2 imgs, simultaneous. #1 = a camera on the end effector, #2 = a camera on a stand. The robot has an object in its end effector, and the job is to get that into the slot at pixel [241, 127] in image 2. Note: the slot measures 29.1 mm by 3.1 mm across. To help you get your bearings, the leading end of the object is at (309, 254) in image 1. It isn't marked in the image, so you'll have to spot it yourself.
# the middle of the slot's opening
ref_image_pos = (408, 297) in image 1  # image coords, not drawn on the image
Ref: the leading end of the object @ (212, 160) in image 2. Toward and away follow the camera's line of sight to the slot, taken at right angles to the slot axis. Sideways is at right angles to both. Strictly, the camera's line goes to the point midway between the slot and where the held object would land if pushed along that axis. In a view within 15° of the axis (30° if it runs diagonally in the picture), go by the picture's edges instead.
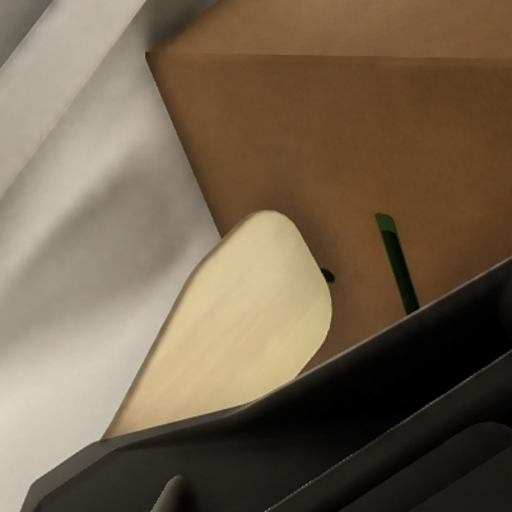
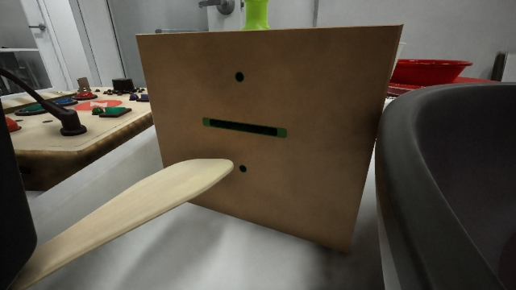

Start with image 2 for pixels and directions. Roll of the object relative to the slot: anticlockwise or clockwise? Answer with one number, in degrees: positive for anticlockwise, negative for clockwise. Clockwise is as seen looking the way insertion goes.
11
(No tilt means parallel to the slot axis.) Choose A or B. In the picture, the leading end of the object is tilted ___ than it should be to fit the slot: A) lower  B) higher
A
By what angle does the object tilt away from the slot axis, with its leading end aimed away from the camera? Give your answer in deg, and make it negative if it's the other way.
3
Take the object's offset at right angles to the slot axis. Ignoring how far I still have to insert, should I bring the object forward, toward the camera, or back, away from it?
I should bring it forward.
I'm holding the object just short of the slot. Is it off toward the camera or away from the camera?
It's off away from the camera.
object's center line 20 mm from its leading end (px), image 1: (244, 325)
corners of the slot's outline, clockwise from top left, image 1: (380, 229), (395, 232), (435, 360), (420, 355)
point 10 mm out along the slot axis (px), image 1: (375, 332)
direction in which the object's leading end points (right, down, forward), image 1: [0.64, -0.58, 0.51]
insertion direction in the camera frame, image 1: [0.69, -0.58, 0.43]
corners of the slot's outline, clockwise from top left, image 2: (209, 118), (277, 128), (277, 136), (210, 126)
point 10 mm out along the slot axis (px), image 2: (228, 135)
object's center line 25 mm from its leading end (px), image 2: (163, 189)
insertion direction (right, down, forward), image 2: [0.40, -0.38, 0.84]
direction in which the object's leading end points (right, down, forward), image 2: [0.40, -0.29, 0.87]
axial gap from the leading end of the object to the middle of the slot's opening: 6.1 mm
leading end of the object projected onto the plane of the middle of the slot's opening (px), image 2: (220, 154)
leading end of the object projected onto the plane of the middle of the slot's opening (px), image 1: (329, 234)
